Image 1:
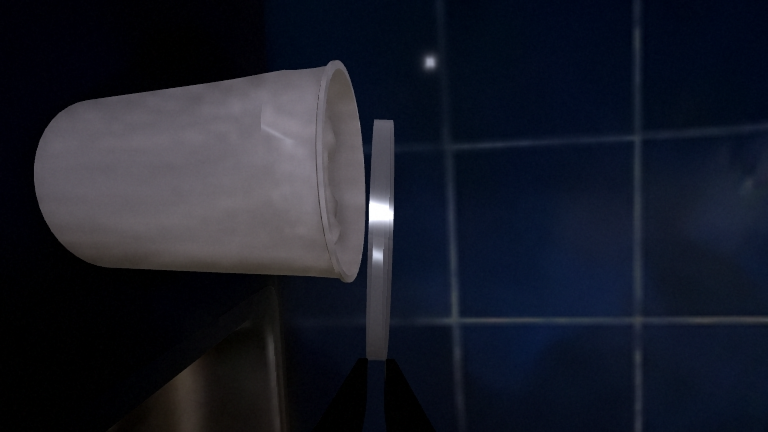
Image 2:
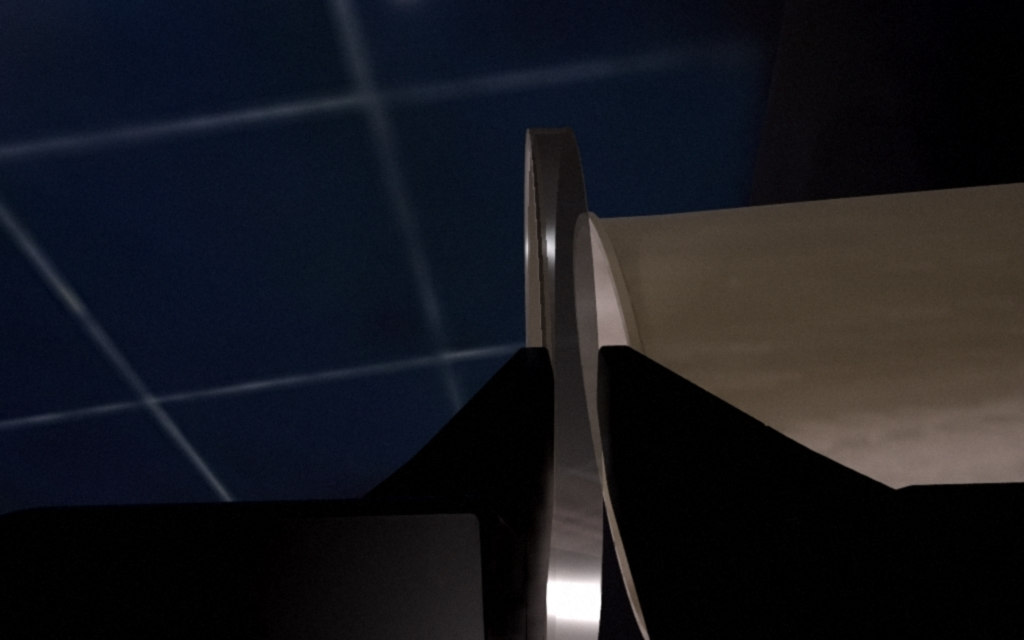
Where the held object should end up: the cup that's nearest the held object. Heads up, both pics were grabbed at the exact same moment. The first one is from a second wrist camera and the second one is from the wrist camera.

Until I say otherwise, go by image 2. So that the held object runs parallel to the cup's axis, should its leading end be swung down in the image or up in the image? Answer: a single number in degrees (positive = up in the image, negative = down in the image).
7
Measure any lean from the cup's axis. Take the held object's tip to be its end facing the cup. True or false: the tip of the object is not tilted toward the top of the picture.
True
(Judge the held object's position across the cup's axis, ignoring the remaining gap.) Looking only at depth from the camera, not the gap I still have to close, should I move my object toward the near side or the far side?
Toward the far side.
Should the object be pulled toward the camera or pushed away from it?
pushed
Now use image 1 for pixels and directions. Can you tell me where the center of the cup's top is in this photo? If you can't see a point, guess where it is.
(349, 174)
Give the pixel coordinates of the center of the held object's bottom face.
(371, 237)
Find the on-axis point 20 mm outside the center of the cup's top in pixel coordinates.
(387, 173)
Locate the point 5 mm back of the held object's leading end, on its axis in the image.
(381, 237)
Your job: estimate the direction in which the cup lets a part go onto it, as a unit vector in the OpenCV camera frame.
[-1.00, 0.03, 0.09]
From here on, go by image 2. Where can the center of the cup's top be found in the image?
(610, 424)
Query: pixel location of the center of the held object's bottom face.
(570, 391)
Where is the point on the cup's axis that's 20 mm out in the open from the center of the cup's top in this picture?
(535, 436)
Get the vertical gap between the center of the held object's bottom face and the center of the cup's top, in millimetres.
12 mm
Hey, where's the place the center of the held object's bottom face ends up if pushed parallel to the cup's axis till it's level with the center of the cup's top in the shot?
(621, 384)
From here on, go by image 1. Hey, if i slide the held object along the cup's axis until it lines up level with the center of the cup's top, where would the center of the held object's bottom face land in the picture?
(349, 238)
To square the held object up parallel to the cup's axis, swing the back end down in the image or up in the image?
up
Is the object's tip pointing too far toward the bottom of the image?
No
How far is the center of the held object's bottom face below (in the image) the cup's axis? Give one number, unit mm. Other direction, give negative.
33
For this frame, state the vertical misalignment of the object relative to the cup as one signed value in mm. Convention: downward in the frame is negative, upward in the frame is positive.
-33 mm
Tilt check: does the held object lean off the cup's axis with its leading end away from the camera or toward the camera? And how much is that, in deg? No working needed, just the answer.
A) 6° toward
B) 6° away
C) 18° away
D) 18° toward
A
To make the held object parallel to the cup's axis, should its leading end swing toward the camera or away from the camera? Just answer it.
away
